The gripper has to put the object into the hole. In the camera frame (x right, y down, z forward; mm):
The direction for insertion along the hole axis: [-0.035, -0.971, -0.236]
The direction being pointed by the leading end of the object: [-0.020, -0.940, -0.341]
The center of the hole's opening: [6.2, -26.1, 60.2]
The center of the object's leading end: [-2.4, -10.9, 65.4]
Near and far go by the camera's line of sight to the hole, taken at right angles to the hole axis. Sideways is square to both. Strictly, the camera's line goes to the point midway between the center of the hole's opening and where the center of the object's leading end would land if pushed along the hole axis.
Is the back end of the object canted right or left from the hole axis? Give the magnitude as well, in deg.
Left, 1 degree
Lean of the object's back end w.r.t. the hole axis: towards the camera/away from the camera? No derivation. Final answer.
Away
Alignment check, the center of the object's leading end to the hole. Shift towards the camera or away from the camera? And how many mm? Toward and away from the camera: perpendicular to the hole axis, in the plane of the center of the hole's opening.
Towards, 1.1 mm
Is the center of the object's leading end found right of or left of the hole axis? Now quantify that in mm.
Left, 9.3 mm
